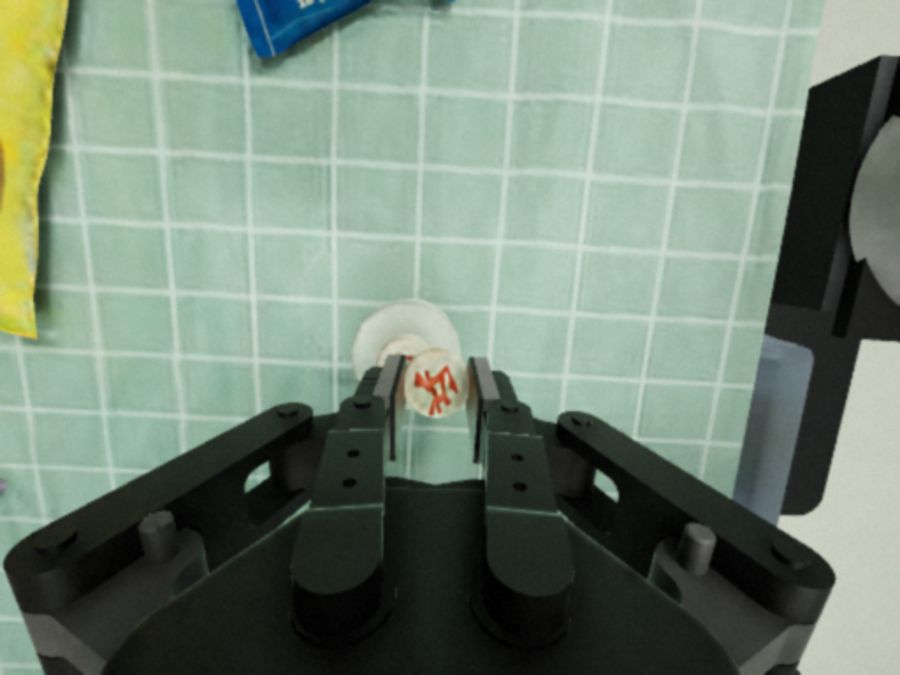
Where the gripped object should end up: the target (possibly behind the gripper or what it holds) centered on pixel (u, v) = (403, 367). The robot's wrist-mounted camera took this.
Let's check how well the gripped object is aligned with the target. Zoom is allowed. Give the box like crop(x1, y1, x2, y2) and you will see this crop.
crop(330, 260, 540, 470)
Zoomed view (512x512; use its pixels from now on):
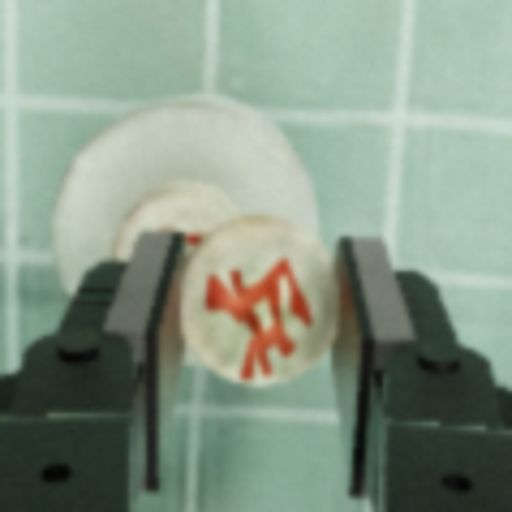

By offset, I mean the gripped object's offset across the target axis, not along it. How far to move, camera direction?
7.0 mm away from the camera.

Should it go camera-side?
No.
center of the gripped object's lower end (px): [260, 290]
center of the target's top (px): [178, 262]
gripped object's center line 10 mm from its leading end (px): [259, 307]
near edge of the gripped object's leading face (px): [279, 214]
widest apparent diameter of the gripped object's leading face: 159 px
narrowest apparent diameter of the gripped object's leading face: 153 px
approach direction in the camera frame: [0.00, -0.19, 0.98]
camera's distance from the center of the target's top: 19.1 cm

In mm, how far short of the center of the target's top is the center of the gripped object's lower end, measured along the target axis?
Hard to tell at this size: about 20 to 40 mm. A closer look would help.
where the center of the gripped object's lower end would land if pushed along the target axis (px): [264, 245]
